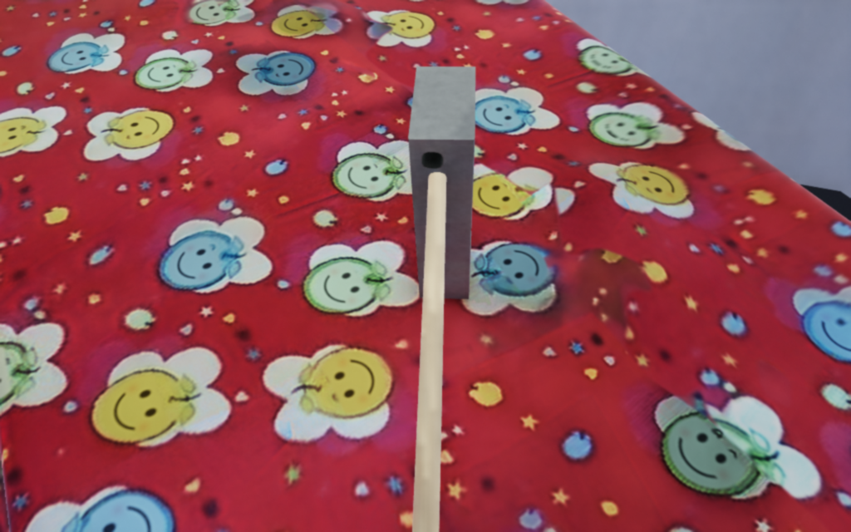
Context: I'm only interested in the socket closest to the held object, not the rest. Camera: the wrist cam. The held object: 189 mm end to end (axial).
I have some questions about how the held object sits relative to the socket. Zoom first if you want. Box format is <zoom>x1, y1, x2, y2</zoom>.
<zoom>360, 120, 530, 290</zoom>
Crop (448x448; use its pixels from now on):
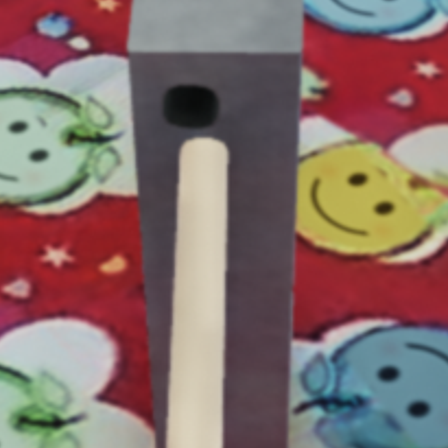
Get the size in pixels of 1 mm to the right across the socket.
9.5
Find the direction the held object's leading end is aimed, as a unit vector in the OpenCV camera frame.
[0.04, -0.77, 0.64]
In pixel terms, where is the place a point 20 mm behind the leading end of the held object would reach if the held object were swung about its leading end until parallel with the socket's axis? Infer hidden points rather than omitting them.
[194, 302]
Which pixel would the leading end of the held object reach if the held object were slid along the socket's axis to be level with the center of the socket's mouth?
[208, 85]
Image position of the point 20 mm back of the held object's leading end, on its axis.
[199, 300]
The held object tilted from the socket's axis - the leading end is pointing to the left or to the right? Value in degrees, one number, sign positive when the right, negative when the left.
-1
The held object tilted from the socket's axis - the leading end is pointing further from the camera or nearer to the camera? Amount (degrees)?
1° further
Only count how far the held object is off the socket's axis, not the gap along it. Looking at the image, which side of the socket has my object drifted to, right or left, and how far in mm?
Right, 1.7 mm
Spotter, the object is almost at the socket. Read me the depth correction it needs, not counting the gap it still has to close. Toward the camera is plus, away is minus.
-3.0 mm
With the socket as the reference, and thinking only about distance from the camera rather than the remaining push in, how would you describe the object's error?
Closer to the camera than the target
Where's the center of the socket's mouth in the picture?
[190, 107]
